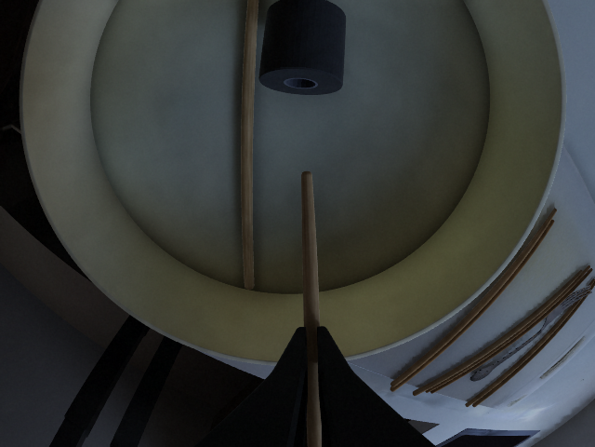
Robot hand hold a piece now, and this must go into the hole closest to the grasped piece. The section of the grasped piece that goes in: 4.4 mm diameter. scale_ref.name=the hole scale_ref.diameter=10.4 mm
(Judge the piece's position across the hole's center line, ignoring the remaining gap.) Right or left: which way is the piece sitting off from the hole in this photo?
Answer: right
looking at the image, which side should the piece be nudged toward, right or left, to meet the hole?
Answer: left
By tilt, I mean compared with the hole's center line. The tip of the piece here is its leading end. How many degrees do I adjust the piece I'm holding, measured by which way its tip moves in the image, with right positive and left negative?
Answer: 7°
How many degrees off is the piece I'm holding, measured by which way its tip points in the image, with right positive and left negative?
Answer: -7°
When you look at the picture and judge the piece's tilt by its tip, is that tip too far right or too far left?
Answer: The tip is too far left.
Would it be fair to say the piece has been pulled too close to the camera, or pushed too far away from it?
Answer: pulled
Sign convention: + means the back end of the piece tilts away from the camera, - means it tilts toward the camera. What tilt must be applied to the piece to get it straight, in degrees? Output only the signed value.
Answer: +3
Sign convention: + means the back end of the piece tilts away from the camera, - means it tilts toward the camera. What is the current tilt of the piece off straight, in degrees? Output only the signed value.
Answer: -3
